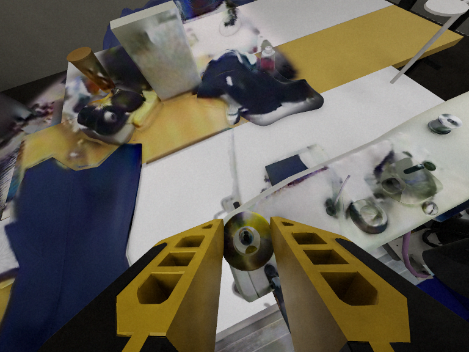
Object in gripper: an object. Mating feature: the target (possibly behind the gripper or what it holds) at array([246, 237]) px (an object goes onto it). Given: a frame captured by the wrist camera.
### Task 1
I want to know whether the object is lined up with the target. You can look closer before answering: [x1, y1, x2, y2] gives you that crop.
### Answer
[200, 190, 300, 290]
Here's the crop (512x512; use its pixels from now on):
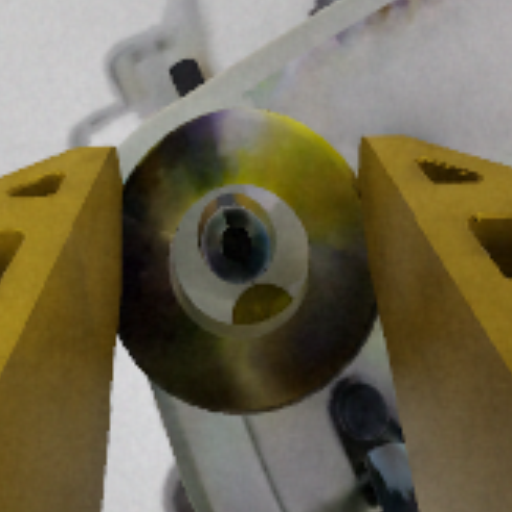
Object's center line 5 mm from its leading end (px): (237, 258)
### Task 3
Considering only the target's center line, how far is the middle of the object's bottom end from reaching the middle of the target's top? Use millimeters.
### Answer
Unclear when looking along the axis: roughly 15 to 29 mm. A look from the side would help.
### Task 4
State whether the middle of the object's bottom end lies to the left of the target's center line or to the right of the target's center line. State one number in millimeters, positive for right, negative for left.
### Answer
0.3
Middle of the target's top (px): (236, 244)
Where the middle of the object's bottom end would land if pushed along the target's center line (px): (238, 242)
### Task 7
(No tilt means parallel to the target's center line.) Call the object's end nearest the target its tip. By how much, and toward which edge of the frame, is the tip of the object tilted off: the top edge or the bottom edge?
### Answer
11° toward the top edge
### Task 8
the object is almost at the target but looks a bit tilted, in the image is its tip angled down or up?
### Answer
its tip is angled up.
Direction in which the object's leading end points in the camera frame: [0.09, 0.19, 0.98]
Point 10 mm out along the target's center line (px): (236, 246)
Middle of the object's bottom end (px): (237, 248)
